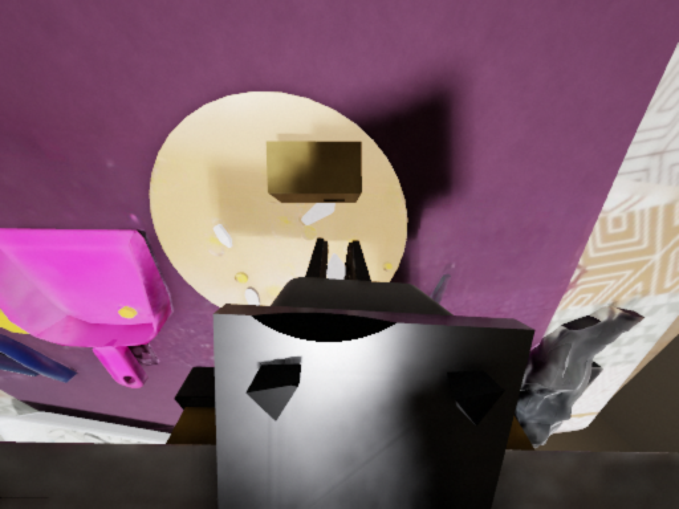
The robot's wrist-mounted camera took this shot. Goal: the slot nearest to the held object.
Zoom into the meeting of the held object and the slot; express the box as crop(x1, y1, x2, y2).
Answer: crop(250, 140, 390, 280)
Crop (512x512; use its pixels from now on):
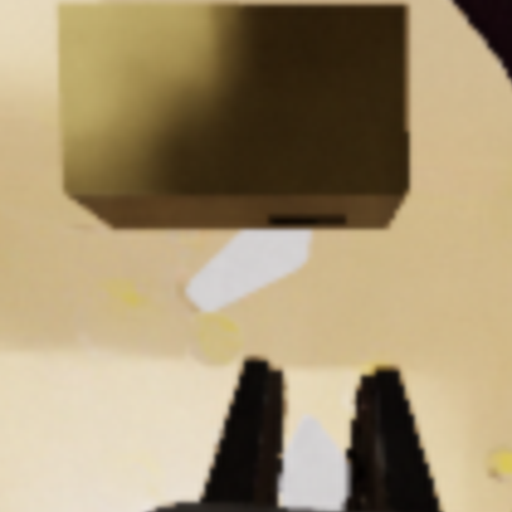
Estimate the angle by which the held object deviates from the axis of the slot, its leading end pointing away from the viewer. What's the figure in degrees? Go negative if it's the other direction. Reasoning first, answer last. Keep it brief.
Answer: If it were straight, the held object would be seen about 93° from end-on
It's seen about 95° from end-on
Its tail end leans 95 - 93 = 2° away from the viewer, so its leading end points toward the viewer
Final answer: -2
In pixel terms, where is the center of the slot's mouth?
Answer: [308, 220]
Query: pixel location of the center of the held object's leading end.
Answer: [309, 415]
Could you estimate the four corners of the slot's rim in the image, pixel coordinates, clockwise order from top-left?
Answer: [267, 216], [348, 216], [346, 223], [269, 223]
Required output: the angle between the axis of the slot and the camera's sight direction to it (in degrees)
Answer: 78°
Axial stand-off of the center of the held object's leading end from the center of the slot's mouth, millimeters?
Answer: 34.6 mm
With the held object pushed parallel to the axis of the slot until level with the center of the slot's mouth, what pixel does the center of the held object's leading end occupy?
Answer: [306, 209]
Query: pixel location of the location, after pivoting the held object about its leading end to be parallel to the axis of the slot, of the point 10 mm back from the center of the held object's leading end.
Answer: [310, 473]
